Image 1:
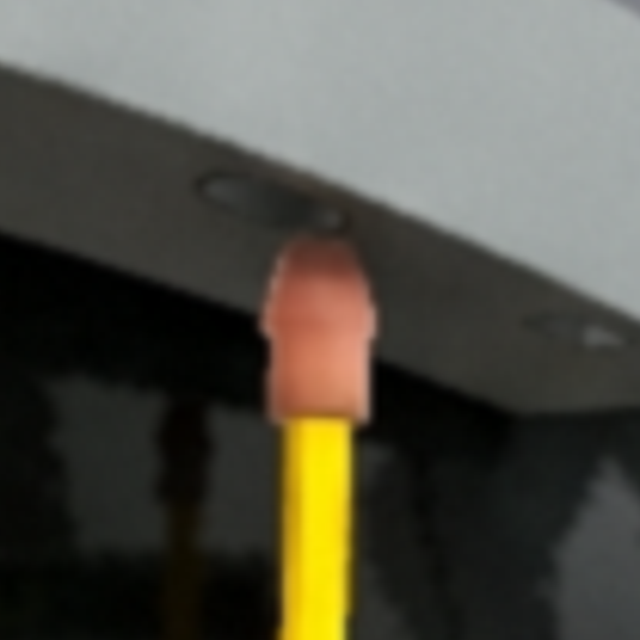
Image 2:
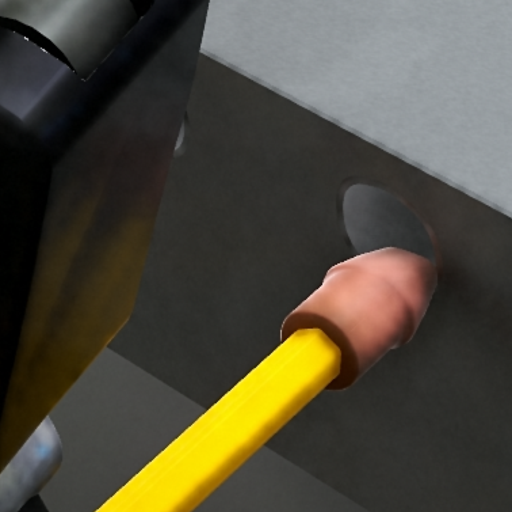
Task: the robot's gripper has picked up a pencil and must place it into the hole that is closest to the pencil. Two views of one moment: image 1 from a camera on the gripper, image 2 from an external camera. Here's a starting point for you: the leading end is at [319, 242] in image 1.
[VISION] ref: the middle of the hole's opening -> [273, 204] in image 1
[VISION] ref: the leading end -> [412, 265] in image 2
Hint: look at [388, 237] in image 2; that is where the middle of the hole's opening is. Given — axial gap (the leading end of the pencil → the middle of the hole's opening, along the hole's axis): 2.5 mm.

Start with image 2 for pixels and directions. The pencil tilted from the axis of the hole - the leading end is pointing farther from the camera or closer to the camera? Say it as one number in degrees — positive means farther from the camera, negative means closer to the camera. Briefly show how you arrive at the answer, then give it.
Leading end at [412, 265]
50 mm back along its center line: [189, 470]
If it were straight, that would be at [125, 456]
The difference has a component of 37.2 px closer to the camera
At about 3.98 px/mm, that's 37.2 / 3.98 = 9.3 mm
Its back end leans asin(9.3 / 50) = 11° that way, so its leading end points farther from the camera
Final answer: 11

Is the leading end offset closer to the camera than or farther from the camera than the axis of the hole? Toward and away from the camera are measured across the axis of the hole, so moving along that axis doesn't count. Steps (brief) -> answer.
Image 2: leading end at [412, 265], hole at [388, 237]
Image 1: leading end at [319, 242], hole at [273, 204]
Let g be the gap along the axis, d the offset away from image 2's camera, and s the offset downward in image 2
s ≈ 4.8 mm
In image 2 it looks -0.6 mm out along the axis: 0.83 g + 0.56 d = -0.6
In image 1 it looks 6.4 mm across the axis (right is positive): -0.91 d + 0.42 s = 6.4
Solving: g = 2.5 mm, d = -4.8 mm
Final answer: closer

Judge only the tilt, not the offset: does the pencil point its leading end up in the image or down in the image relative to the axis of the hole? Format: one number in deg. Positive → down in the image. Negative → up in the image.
-6

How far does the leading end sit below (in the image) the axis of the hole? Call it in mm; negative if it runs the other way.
4.8
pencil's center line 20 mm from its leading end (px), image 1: [318, 402]
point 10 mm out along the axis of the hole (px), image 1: [255, 281]
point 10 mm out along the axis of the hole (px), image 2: [334, 272]
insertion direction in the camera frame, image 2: [0.69, -0.47, 0.55]
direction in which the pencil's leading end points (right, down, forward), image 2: [0.53, -0.50, 0.69]
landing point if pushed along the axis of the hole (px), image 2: [426, 256]
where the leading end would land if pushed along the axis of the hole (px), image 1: [323, 223]
